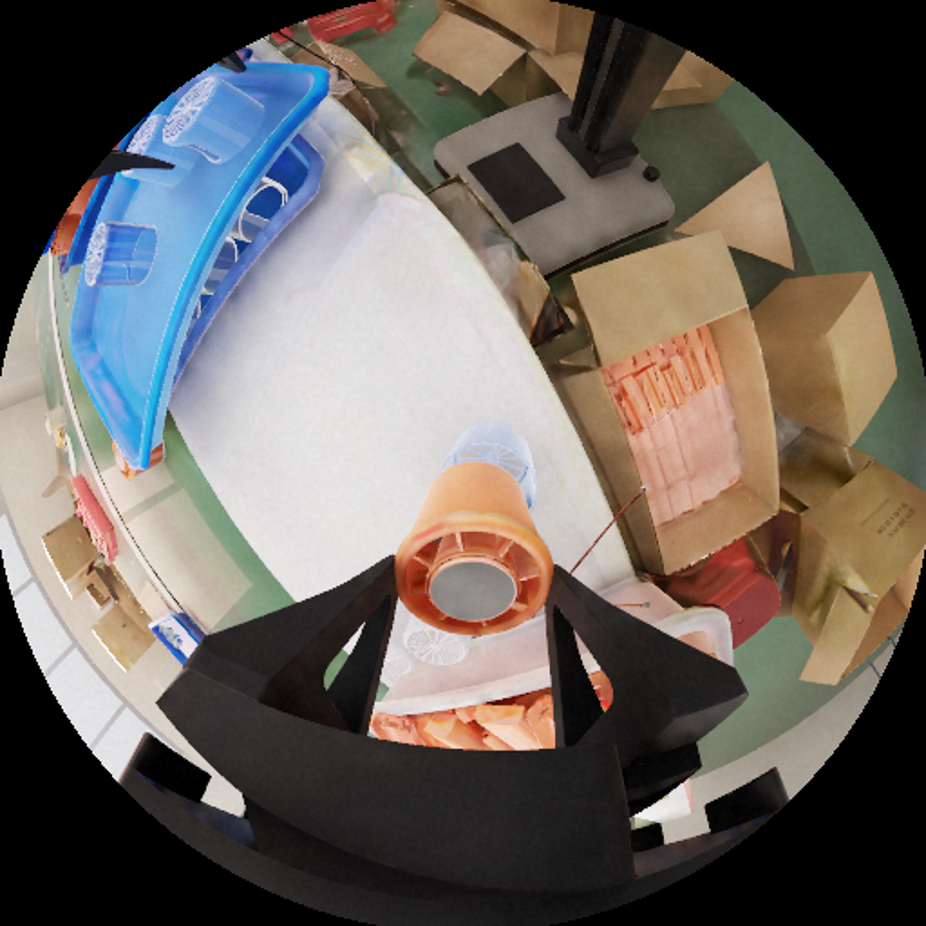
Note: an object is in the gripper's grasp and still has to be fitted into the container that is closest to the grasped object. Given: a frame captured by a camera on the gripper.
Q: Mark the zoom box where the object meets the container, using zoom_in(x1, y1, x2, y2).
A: zoom_in(310, 410, 540, 640)
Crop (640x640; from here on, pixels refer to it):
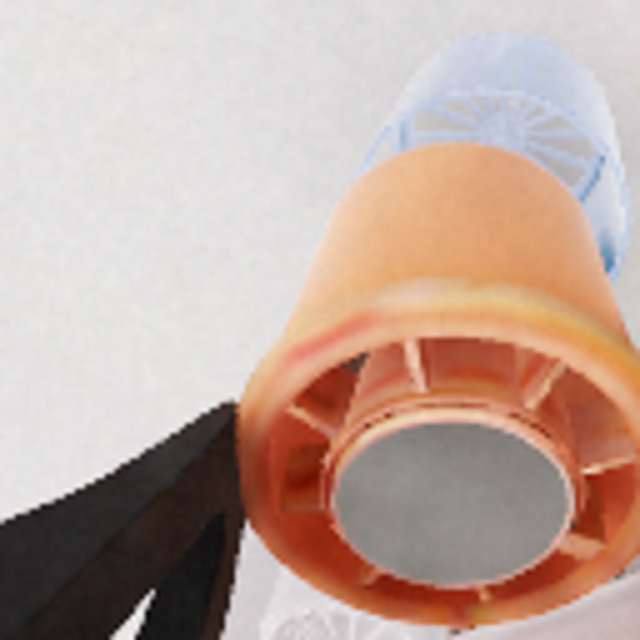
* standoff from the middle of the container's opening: 19.8 mm
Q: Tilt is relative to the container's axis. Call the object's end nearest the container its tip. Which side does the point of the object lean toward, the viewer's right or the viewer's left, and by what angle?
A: The viewer's left, 5.6°
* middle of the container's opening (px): (488, 225)
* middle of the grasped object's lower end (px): (458, 270)
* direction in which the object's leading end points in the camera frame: [0.04, -0.38, 0.93]
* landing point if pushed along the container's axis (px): (468, 222)
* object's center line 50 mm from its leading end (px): (453, 461)
